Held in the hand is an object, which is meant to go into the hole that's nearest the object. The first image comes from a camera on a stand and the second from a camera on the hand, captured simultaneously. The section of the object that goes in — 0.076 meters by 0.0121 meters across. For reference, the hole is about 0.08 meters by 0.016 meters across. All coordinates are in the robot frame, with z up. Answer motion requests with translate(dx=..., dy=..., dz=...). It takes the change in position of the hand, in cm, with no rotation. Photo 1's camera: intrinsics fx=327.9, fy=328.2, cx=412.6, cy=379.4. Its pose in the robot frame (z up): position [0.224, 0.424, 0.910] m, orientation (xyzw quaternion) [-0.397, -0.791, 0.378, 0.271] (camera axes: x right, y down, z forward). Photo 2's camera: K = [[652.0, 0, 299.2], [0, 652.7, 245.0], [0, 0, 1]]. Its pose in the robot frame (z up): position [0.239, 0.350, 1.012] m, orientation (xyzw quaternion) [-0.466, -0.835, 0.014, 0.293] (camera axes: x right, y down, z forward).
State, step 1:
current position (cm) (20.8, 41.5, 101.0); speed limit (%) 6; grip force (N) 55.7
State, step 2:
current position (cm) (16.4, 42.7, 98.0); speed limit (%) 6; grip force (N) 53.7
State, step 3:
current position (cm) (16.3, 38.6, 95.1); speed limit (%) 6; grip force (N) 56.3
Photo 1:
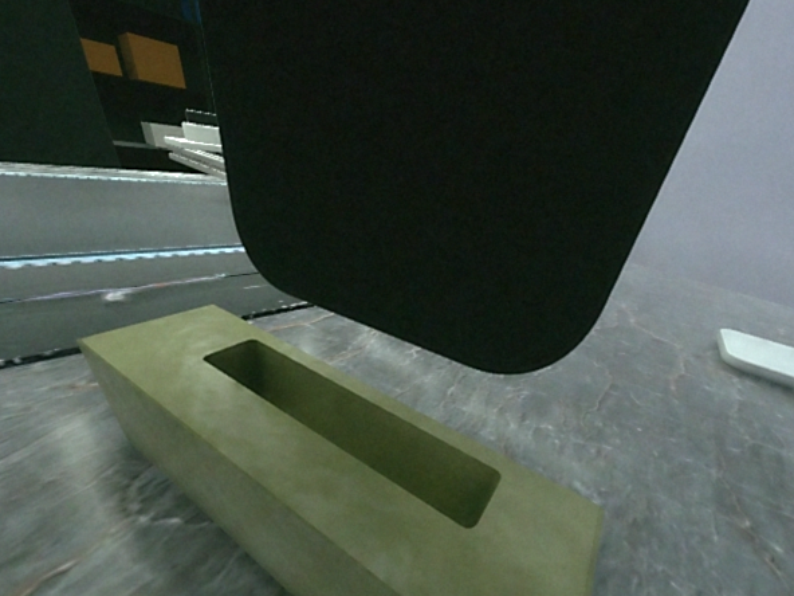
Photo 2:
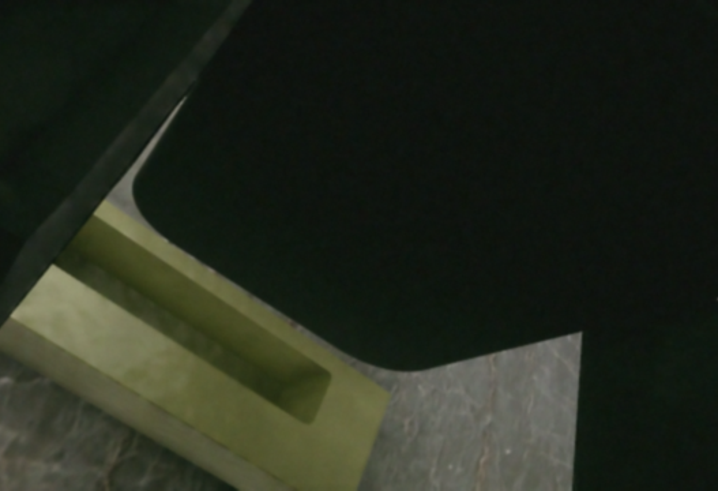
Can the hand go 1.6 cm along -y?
translate(dx=0.0, dy=-1.6, dz=0.0)
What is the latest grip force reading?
56.3 N
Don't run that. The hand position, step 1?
(20.8, 41.5, 101.0)
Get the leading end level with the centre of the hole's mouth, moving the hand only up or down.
translate(dx=0.0, dy=0.0, dz=-2.1)
